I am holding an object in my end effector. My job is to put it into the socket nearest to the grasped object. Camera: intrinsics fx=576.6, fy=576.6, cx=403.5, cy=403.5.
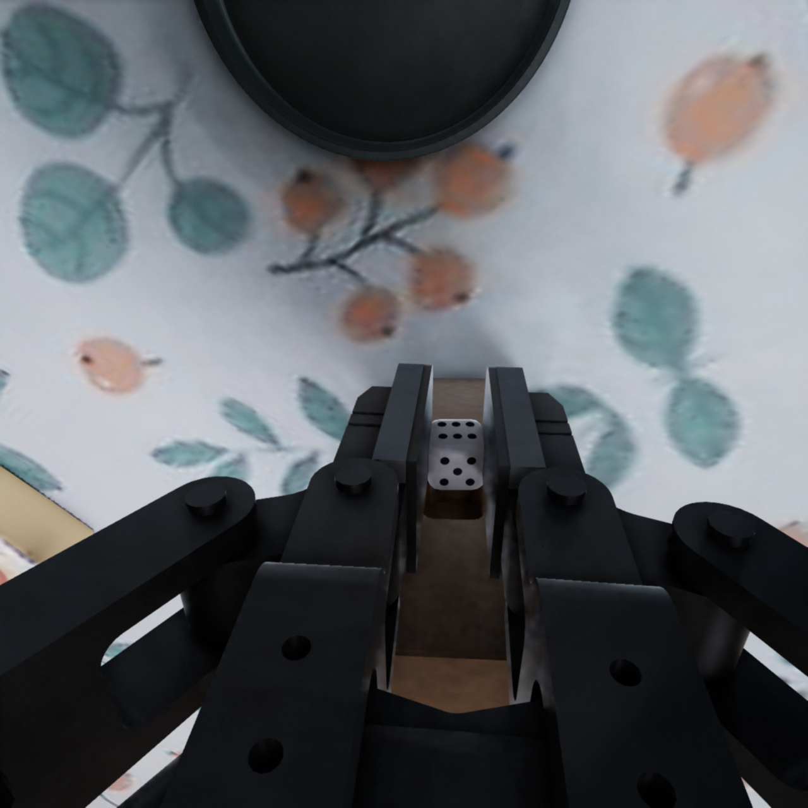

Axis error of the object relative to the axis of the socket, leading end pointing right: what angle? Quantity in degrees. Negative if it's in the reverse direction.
-1
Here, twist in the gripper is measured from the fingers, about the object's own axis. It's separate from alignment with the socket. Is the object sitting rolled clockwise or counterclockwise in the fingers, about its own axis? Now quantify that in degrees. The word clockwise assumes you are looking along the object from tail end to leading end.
Counterclockwise, 5 degrees
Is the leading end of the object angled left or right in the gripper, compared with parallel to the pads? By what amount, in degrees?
0 degrees
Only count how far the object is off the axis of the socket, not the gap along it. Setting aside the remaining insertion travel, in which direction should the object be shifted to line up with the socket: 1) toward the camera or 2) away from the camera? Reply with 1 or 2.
2
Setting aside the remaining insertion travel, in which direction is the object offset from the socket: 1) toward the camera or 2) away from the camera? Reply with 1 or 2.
1
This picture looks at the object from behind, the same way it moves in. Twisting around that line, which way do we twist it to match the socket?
Clockwise.
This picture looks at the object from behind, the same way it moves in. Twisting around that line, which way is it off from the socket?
Counterclockwise.
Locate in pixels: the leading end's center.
x=454, y=477
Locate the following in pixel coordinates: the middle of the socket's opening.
x=453, y=498
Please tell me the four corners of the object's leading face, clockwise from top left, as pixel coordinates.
x=427, y=461, x=478, y=461, x=483, y=494, x=428, y=494
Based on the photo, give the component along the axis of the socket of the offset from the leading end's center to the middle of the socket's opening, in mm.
10.0 mm
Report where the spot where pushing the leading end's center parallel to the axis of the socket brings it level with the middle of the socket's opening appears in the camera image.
x=453, y=512
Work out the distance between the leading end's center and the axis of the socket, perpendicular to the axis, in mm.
4.9 mm
